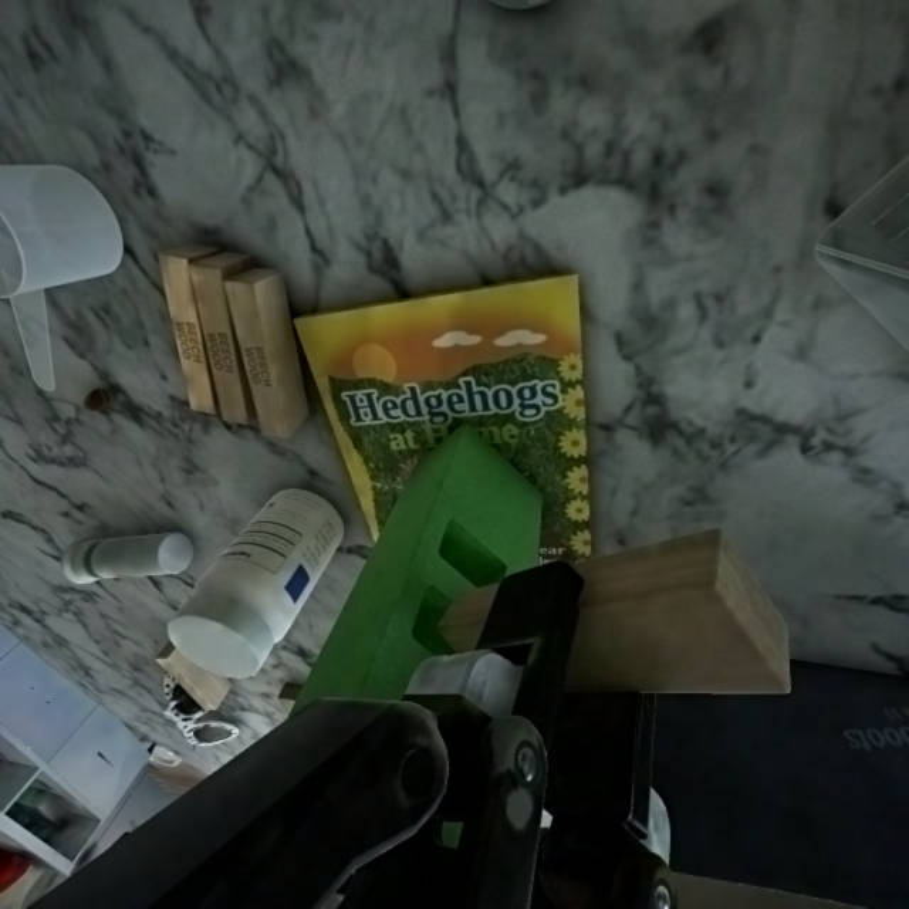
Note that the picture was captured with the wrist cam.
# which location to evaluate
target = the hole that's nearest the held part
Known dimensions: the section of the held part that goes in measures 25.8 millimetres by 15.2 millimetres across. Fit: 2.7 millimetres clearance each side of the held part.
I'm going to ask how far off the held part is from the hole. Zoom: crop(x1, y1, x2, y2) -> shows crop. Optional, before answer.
crop(290, 360, 770, 840)
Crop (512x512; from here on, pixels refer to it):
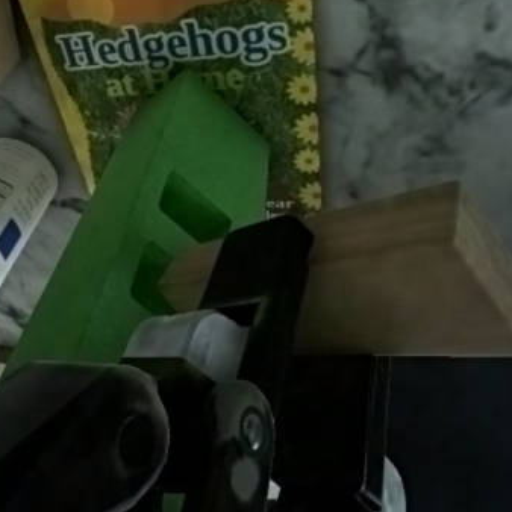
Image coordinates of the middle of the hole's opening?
(178, 296)
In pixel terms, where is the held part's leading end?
(195, 300)
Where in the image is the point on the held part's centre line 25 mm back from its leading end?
(263, 290)
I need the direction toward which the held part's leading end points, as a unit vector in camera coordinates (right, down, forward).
[-0.63, 0.38, 0.68]
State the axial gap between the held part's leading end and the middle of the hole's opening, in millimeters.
6.0
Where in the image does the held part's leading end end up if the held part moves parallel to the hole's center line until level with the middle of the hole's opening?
(180, 307)
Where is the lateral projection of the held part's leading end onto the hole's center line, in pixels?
(192, 288)
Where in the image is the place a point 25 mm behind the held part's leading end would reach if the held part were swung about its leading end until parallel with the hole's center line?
(264, 267)
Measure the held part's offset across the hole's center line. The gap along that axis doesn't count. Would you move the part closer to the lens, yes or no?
No
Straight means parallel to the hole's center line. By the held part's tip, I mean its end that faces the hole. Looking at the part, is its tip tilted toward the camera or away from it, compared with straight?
away
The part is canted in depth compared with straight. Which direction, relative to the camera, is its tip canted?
Away from the camera
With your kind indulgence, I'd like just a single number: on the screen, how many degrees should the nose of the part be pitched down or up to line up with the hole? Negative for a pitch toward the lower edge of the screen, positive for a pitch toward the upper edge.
-10°
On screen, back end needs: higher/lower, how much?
Higher, 10°
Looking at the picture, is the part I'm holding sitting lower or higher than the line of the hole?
lower
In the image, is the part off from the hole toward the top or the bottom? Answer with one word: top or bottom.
bottom
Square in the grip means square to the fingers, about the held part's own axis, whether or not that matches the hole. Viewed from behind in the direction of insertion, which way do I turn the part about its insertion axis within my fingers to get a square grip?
Anticlockwise
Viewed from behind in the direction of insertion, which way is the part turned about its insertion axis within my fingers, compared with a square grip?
Clockwise
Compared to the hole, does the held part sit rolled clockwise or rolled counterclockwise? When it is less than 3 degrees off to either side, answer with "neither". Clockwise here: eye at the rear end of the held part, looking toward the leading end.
clockwise
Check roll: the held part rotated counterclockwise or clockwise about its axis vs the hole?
clockwise
